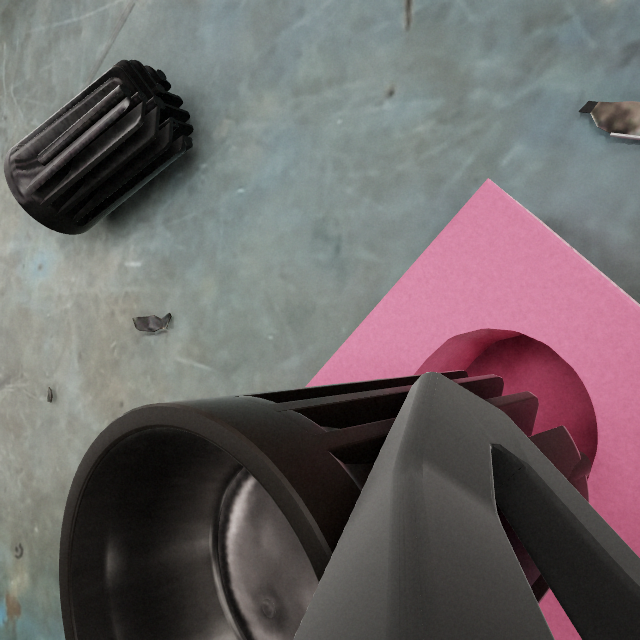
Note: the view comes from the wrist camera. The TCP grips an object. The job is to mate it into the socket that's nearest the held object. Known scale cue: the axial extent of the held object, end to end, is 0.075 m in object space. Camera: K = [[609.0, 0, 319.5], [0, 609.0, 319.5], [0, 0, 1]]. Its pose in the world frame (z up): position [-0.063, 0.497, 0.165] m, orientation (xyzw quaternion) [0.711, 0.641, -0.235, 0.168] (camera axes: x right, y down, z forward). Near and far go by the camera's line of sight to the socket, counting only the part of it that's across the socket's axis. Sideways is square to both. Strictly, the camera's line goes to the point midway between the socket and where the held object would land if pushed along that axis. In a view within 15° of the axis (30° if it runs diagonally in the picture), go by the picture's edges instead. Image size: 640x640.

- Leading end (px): [479, 477]
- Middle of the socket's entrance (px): [490, 427]
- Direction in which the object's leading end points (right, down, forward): [0.63, -0.02, 0.78]
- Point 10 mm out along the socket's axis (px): [476, 430]
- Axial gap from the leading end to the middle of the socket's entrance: 22.5 mm
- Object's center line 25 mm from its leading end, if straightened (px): [429, 500]
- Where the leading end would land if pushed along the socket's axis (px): [511, 462]
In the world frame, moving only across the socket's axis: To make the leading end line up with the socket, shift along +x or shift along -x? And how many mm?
8.2 mm -x
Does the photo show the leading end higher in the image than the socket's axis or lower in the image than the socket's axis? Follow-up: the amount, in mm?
9.1 mm lower
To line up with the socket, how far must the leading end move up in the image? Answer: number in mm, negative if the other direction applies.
9.1
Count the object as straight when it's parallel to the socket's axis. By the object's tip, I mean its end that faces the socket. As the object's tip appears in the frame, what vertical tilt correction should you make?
Tip tilted down
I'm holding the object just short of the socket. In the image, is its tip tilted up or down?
Up
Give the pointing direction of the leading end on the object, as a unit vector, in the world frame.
[-0.08, 0.10, -0.99]
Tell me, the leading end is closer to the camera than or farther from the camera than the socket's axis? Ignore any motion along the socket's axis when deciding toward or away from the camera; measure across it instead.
Closer
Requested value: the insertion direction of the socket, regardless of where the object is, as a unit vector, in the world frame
[0.00, 0.00, -1.00]
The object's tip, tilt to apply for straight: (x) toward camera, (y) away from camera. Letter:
y
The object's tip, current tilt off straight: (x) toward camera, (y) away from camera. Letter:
x
